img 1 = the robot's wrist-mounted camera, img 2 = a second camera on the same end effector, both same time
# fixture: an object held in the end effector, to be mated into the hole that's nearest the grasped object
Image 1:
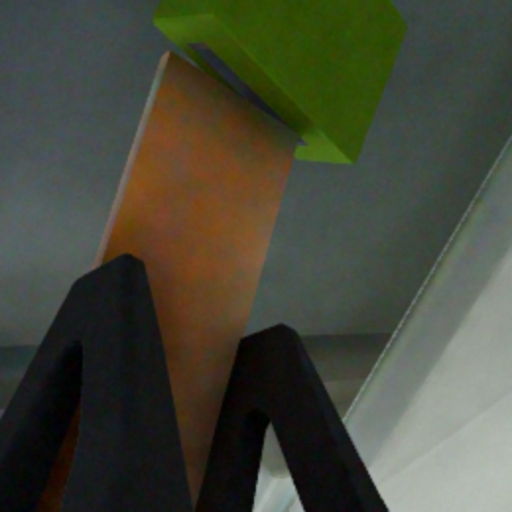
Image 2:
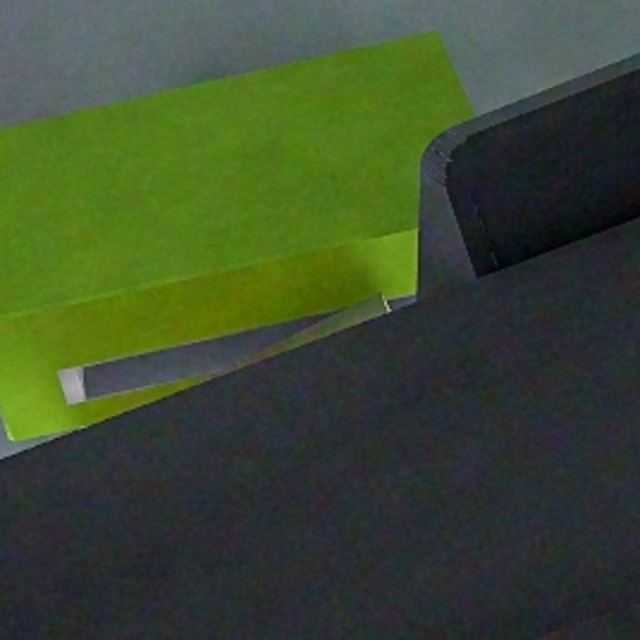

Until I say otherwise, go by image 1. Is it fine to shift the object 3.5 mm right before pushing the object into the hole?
No. Swing the object's tail end 5° left and 6° to the far side, pivoting on its leading end. Turn it 16° clockwise, as seen from its tail end. Then make that move, and guide it straight in.
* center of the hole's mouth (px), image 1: [253, 98]
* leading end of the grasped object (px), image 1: [234, 95]
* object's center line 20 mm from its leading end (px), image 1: [205, 191]
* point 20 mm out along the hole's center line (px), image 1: [213, 193]
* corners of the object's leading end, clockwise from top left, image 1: [161, 55], [170, 50], [300, 133], [290, 136]
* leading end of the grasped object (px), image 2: [232, 378]
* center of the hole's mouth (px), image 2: [252, 346]
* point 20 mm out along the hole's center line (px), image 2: [283, 490]
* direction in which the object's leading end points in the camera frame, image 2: [-0.09, -0.60, 0.79]
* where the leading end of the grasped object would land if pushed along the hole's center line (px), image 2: [231, 373]
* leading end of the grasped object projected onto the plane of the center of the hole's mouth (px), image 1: [235, 92]

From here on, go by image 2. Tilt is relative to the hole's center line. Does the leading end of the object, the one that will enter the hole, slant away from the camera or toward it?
away

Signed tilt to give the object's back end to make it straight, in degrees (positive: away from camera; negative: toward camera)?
+8°

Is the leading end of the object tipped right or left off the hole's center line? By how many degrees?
0°
